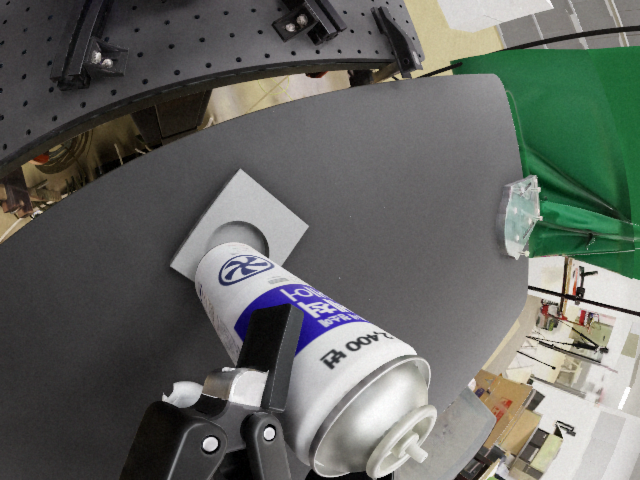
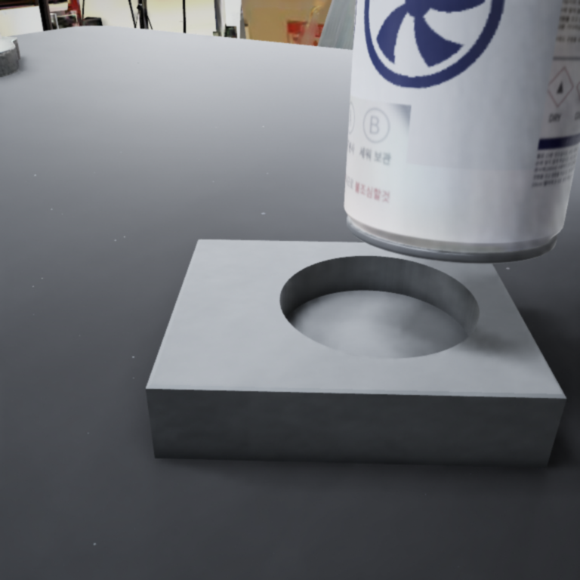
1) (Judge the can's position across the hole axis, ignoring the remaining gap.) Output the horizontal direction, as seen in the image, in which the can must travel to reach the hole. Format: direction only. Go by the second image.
left

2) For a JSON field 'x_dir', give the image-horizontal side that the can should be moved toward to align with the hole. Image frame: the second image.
left

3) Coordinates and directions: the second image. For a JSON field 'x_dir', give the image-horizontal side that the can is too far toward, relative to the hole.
right

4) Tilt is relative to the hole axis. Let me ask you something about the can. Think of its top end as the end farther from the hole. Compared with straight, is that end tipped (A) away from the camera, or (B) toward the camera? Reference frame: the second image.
A

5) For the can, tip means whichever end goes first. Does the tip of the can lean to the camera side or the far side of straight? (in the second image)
It leans to the camera side, by 8°.
